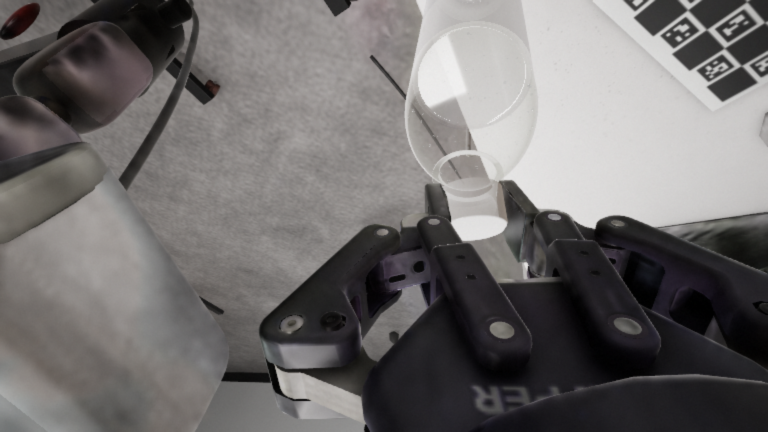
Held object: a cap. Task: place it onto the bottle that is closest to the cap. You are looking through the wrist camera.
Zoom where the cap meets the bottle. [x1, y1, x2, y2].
[370, 130, 520, 280]
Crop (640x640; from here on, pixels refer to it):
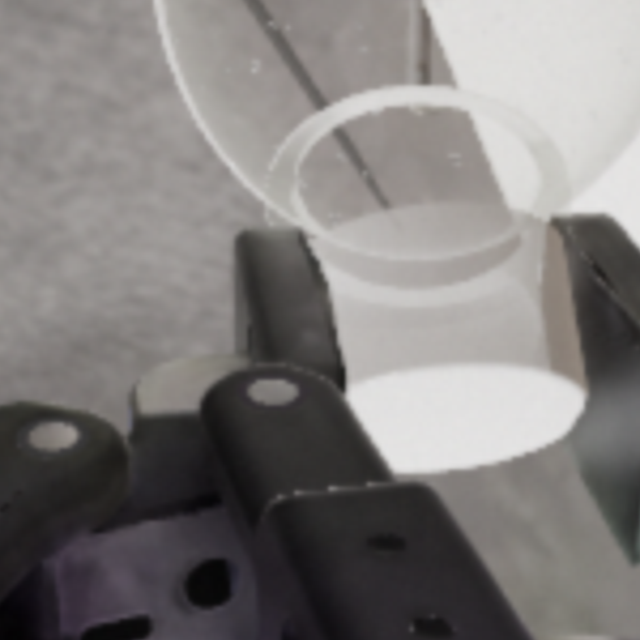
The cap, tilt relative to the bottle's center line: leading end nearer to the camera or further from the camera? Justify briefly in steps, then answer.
Leading end at x=422, y=271
10 mm back along its center line: x=432, y=356
If it were straight, that would be at x=420, y=342
The difference has a component of 17.0 px further from the camera
At about 6.17 px/mm, that's 17.0 / 6.17 = 2.8 mm
Its back end leans asin(2.8 / 10) = 16° that way, so its leading end points nearer to the camera
So: Nearer
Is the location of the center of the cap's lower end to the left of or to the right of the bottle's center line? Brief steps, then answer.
Leading end at x=422, y=271, bottle at x=414, y=211
Gap along the axis ≈ 8.9 mm
Pushed straight on, it lands at x=423, y=211
Its miss has a component of 8.6 px to the right
Scale that way ≈ 9.26 px/mm
Offset = 8.6 / 9.26 = 0.9 mm
So: Right
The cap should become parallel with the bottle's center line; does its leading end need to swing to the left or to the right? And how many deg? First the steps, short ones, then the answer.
Leading end at x=422, y=271
10 mm back along its center line: x=432, y=356
If it were straight, that would be at x=420, y=342
The difference has a component of 12.3 px to the right
At about 9.87 px/mm, that's 12.3 / 9.87 = 1.2 mm
Its back end leans asin(1.2 / 10) = 7° that way, so its leading end points to the left
So: 7° right
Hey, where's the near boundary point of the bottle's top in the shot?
x=417, y=97
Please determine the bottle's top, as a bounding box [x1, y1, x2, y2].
[264, 98, 571, 309]
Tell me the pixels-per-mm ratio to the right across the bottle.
9.2
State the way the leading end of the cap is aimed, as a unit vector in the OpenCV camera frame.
[-0.02, -0.91, 0.40]
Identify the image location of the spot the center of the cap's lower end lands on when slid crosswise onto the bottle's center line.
x=413, y=270
